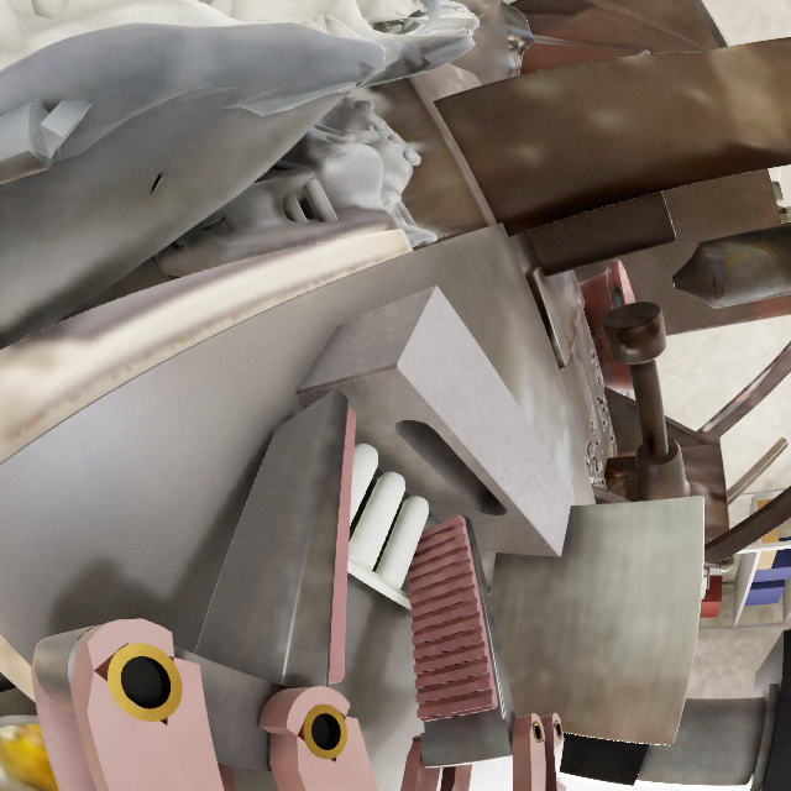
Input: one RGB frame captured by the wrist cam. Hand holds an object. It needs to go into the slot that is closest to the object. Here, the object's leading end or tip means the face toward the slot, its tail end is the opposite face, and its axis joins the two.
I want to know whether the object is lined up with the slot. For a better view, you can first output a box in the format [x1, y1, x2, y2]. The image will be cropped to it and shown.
[160, 270, 600, 710]
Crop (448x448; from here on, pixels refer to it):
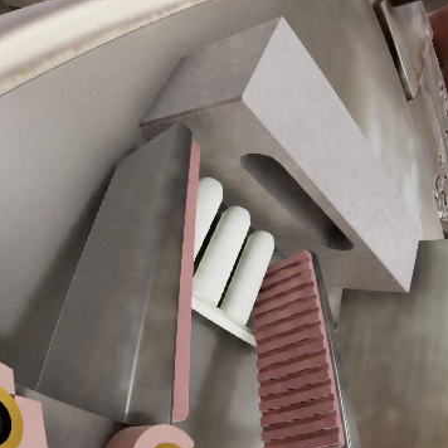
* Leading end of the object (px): x=226, y=198
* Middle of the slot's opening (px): x=303, y=209
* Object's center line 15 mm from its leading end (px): x=205, y=244
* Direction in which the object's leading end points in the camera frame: [0.34, -0.70, 0.62]
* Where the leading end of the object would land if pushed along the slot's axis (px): x=229, y=191
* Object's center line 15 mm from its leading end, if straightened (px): x=204, y=245
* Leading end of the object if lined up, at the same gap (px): x=301, y=217
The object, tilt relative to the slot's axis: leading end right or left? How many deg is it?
0°
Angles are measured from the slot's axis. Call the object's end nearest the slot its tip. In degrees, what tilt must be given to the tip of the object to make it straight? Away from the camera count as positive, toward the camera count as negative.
-6°
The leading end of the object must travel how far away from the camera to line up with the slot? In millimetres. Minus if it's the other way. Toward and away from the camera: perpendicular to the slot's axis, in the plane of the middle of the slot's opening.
-6.0
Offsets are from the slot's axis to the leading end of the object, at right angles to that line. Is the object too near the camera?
No
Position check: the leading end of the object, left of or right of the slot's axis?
Left
